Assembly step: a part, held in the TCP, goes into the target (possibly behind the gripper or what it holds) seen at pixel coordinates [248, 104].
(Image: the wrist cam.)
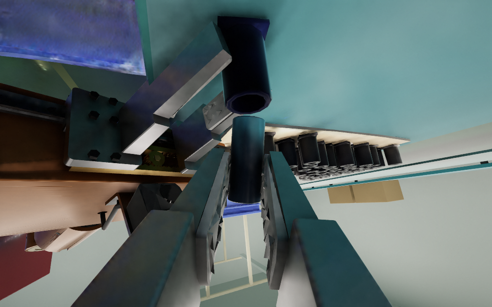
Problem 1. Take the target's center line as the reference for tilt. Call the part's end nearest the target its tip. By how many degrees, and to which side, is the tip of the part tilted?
10° to the right
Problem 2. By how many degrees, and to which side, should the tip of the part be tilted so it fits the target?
10° to the left
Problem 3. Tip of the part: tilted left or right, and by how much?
Right by 10°
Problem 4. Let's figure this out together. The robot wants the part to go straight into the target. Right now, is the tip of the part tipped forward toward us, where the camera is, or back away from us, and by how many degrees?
Forward toward us, 10 degrees.
